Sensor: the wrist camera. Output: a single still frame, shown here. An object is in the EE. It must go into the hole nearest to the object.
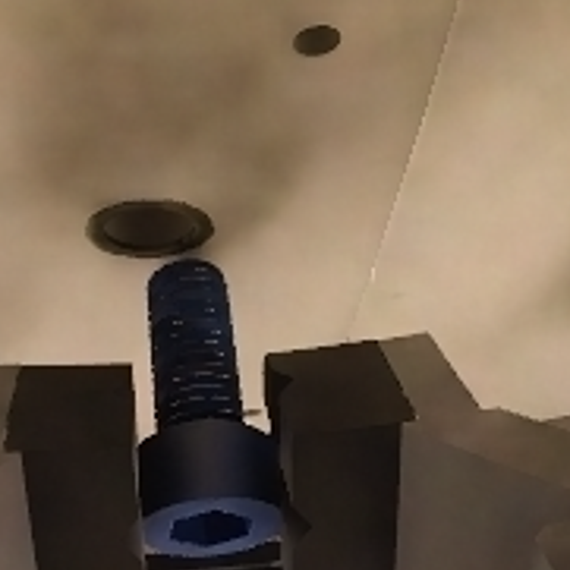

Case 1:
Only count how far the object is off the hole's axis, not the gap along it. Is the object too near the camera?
No
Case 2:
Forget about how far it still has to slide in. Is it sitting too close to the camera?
No
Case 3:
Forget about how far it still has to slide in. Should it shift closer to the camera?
Yes
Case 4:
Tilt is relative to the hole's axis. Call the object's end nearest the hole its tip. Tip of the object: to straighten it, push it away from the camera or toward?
Toward
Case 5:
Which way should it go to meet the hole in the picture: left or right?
Left
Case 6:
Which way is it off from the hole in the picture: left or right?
Right
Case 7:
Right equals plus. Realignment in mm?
-3.4 mm
